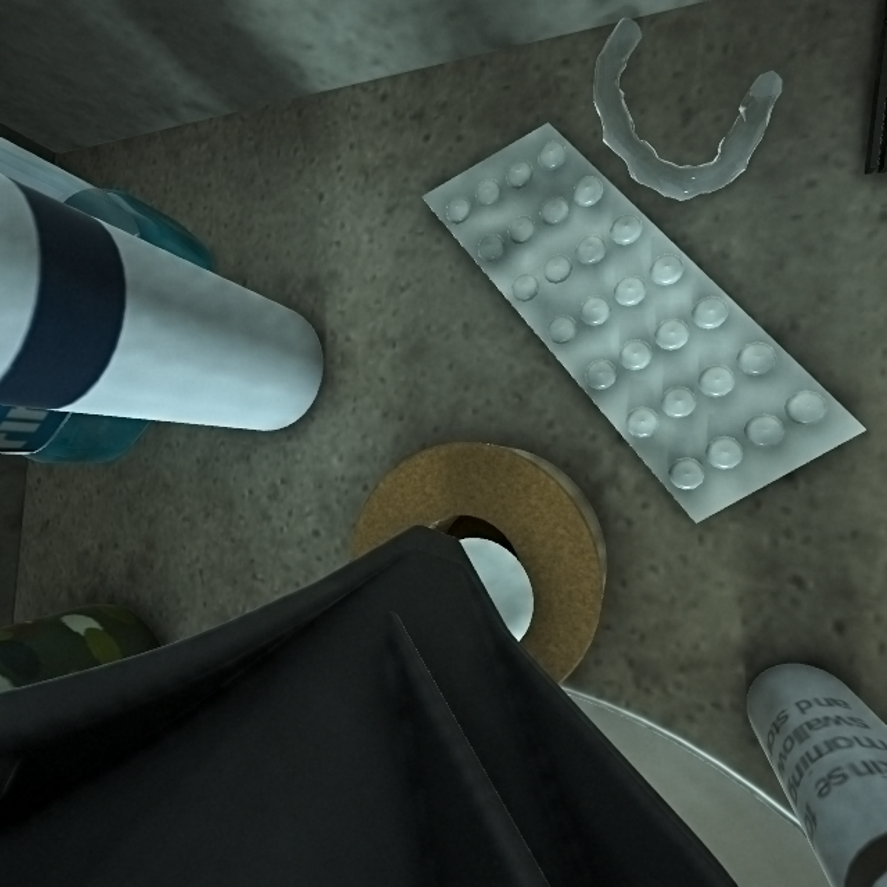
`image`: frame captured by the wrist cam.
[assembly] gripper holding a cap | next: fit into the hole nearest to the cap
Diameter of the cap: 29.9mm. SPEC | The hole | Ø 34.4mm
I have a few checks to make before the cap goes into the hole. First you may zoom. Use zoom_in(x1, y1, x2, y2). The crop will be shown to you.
zoom_in(340, 400, 670, 730)
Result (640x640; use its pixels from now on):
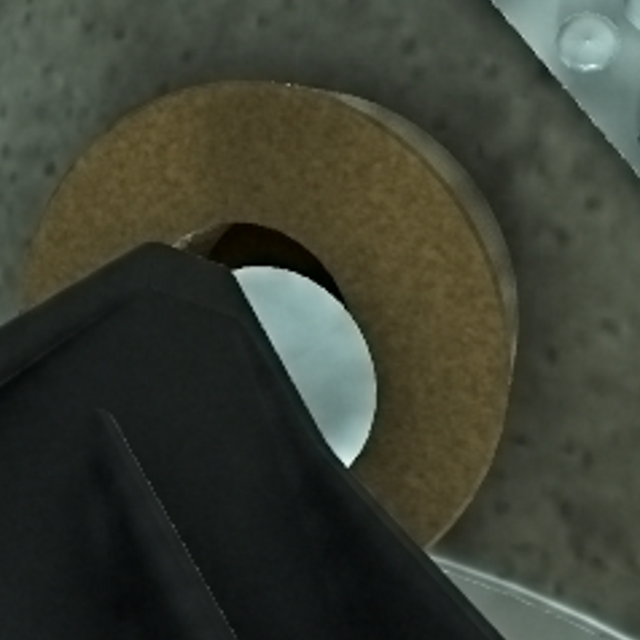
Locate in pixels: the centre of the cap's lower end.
(278, 370)
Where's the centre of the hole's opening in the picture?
(240, 336)
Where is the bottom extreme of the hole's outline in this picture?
(240, 452)
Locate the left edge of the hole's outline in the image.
(136, 327)
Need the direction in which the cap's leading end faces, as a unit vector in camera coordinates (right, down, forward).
[0.52, -0.02, 0.86]
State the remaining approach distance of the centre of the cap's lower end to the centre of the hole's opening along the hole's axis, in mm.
9 mm
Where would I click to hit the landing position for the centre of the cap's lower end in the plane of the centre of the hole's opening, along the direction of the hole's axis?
(296, 355)
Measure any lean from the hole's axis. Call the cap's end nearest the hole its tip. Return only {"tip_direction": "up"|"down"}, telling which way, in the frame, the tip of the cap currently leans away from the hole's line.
{"tip_direction": "up"}
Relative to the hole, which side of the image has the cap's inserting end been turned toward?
Right
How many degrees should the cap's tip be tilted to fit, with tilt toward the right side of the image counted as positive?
-10°
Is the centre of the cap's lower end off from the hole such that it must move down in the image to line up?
no
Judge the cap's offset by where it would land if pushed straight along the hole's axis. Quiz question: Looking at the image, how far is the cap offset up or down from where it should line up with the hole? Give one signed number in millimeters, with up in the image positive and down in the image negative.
-2 mm
